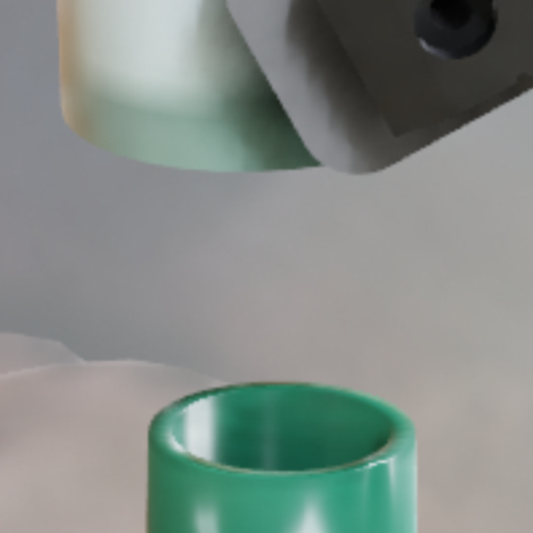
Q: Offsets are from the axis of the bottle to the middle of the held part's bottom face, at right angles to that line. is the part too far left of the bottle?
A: yes
